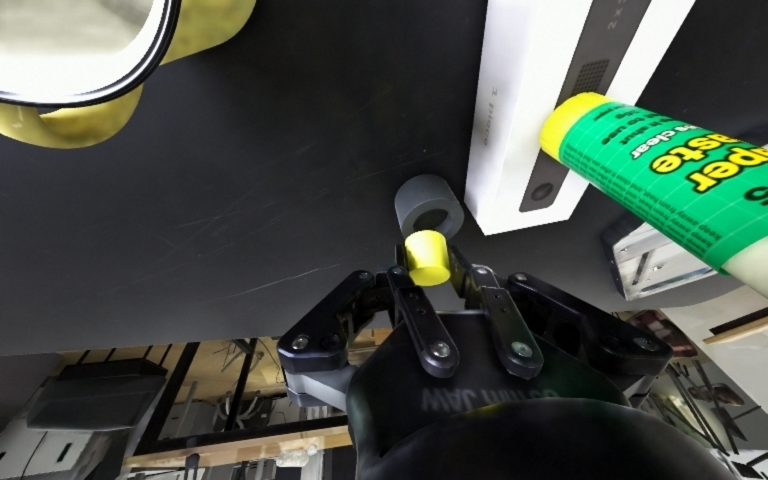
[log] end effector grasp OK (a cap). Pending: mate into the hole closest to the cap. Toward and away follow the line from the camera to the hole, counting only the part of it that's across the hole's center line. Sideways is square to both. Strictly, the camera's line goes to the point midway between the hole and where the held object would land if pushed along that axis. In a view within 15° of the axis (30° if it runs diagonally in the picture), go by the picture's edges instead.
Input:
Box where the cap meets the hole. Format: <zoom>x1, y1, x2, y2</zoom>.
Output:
<zoom>360, 200, 460, 300</zoom>
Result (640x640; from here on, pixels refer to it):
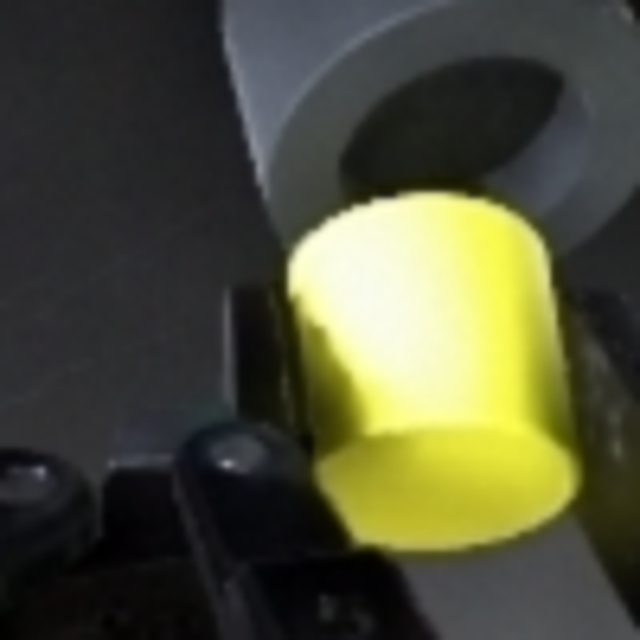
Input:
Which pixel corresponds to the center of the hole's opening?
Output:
(465, 161)
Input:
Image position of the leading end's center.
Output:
(415, 273)
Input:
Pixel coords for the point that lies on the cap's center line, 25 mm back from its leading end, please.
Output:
(436, 459)
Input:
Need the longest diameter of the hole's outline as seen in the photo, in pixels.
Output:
267 px
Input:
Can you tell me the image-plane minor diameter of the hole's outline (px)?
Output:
182 px
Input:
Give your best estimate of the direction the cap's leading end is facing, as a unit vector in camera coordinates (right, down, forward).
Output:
[0.02, -0.80, 0.60]
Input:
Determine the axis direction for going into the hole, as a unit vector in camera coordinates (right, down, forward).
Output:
[-0.12, -0.71, 0.70]
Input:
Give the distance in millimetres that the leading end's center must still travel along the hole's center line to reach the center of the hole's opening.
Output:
10.6 mm
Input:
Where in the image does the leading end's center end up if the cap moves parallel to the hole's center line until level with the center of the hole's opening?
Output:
(394, 212)
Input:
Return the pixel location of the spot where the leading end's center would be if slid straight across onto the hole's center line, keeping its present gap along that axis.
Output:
(490, 221)
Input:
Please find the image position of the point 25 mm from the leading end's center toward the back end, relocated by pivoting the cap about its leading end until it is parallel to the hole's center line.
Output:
(473, 440)
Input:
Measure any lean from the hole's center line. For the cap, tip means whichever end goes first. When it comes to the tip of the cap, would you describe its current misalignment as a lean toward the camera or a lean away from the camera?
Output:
Toward
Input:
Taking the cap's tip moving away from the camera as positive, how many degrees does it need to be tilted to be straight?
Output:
4°
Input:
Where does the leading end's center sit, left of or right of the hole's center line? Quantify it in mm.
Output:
Left, 10.2 mm
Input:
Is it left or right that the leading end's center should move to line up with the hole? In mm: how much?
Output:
Right, 10.2 mm
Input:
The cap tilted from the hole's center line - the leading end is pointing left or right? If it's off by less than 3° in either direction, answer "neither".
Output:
Right
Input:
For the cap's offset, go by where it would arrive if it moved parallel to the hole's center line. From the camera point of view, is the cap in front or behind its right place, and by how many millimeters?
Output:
Behind, 4.2 mm
